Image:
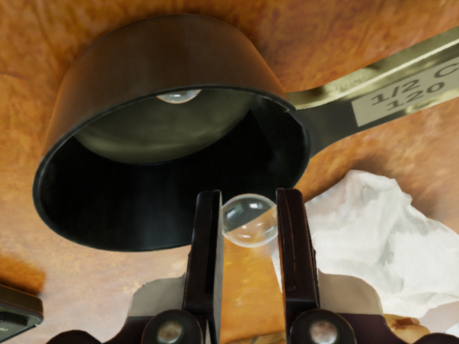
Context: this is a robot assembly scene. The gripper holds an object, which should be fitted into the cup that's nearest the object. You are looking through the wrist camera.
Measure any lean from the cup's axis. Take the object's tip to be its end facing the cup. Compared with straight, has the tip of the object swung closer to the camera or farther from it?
farther
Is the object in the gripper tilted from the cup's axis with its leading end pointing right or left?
Right
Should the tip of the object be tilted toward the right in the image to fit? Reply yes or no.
no
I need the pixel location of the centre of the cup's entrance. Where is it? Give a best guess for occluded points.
(175, 188)
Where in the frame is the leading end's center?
(249, 211)
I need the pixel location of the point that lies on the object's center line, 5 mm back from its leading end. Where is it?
(250, 224)
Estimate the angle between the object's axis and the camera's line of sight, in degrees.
45.4 degrees
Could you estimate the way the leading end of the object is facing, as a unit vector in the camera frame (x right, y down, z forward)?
[0.06, -0.63, 0.78]
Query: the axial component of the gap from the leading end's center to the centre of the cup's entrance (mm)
13 mm
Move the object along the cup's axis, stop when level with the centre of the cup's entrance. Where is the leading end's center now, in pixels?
(240, 175)
